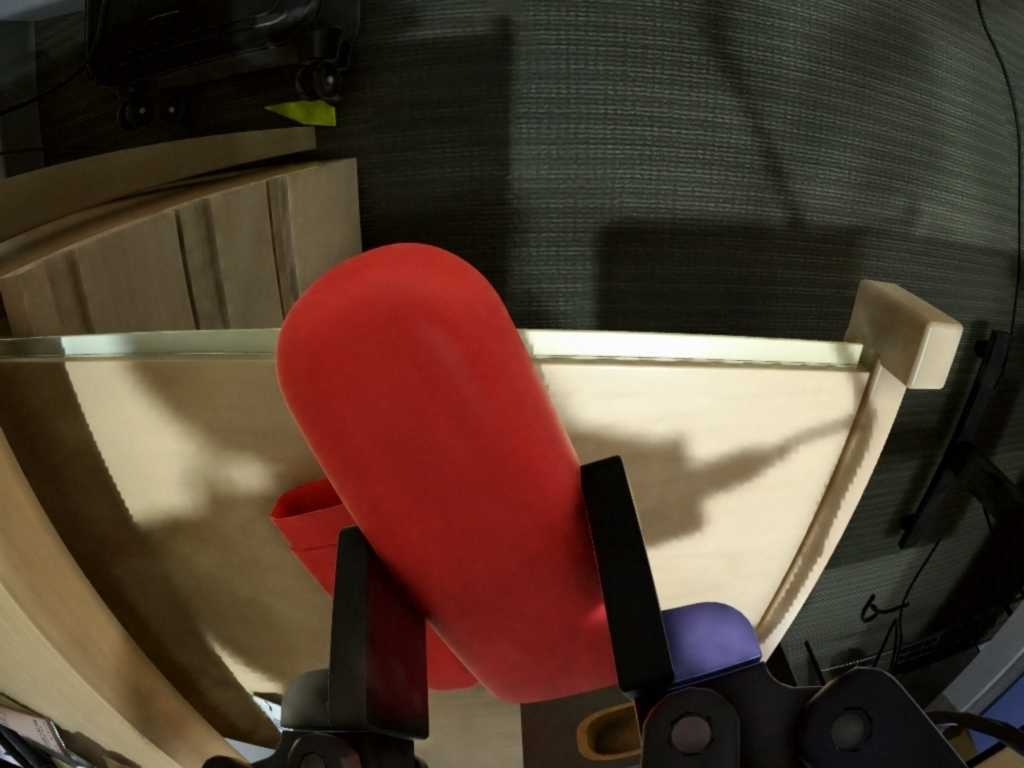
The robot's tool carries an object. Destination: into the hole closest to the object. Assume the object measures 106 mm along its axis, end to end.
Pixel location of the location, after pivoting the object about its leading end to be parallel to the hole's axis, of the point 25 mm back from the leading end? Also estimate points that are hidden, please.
[536, 610]
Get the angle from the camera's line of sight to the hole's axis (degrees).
22
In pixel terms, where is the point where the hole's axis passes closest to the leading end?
[578, 609]
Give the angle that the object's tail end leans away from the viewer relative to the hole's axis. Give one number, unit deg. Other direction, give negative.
-2
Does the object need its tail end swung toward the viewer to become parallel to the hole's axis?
No
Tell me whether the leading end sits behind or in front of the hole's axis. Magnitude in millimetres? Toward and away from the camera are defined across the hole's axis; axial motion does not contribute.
14 mm in front
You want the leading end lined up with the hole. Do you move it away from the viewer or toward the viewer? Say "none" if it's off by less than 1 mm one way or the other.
Away
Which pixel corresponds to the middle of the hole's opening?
[637, 726]
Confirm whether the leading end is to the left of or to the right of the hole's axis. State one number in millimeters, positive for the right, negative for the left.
-9
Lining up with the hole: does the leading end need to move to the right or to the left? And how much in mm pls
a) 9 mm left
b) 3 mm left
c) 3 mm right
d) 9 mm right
d
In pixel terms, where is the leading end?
[567, 662]
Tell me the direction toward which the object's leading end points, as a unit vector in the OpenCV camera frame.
[0.34, 0.81, 0.48]
